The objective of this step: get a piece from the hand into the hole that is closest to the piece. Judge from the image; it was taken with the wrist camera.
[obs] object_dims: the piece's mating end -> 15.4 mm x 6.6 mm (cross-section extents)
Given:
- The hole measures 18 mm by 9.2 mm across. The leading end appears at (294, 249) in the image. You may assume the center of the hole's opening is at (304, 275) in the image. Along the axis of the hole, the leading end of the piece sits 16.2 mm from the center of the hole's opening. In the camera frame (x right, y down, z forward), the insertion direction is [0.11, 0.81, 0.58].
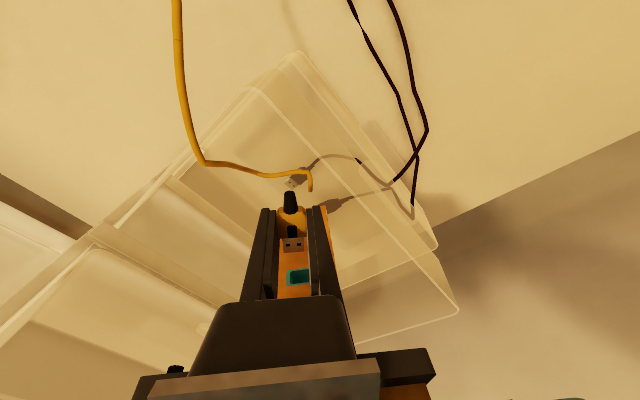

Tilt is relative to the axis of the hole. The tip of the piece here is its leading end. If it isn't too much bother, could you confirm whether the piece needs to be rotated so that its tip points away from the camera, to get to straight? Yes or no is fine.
No
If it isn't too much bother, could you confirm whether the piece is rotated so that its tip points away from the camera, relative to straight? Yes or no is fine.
Yes
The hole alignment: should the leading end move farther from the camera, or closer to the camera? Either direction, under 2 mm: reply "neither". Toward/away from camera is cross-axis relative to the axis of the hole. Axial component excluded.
Closer
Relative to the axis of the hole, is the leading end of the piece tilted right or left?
Left
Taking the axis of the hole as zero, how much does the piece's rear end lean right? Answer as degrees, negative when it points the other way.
6
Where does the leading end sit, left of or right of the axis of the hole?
Left
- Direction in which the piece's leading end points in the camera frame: [-0.01, 0.81, 0.59]
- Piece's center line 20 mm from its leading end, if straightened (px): (287, 223)
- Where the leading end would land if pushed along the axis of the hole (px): (298, 267)
